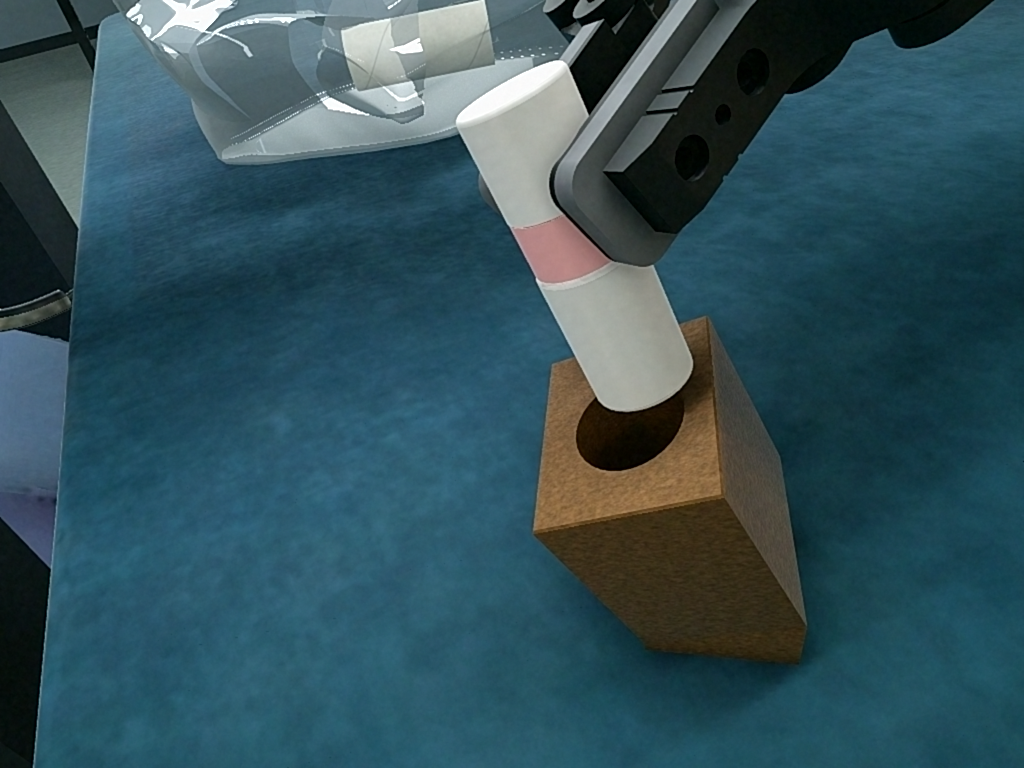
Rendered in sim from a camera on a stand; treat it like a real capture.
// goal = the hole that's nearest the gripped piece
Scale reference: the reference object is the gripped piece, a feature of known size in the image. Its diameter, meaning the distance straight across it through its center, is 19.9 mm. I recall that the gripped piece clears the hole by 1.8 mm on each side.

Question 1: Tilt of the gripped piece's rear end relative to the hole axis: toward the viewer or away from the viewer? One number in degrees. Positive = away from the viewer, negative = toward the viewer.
+10

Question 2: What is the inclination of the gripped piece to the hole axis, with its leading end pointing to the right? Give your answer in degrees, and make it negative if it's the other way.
-7

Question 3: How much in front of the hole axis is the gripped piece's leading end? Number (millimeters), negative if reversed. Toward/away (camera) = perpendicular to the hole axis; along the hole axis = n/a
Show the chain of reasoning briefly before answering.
Leading end at [645, 380], hole at [628, 421]
Gap along the axis ≈ 4.7 mm
Pushed straight in, it lands at [654, 394]
Its miss has a component of 8.1 px away from the viewer
Scale that way ≈ 3.54 px/mm
Offset = 8.1 / 3.54 = 2.3 mm
Answer: -2.3
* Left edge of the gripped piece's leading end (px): [600, 403]
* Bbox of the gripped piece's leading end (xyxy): [598, 348, 694, 414]
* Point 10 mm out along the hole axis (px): [606, 391]
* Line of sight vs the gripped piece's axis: 57°
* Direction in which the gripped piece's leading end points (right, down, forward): [0.45, 0.76, 0.48]
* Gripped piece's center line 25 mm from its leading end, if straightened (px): [588, 292]
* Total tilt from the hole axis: 12°
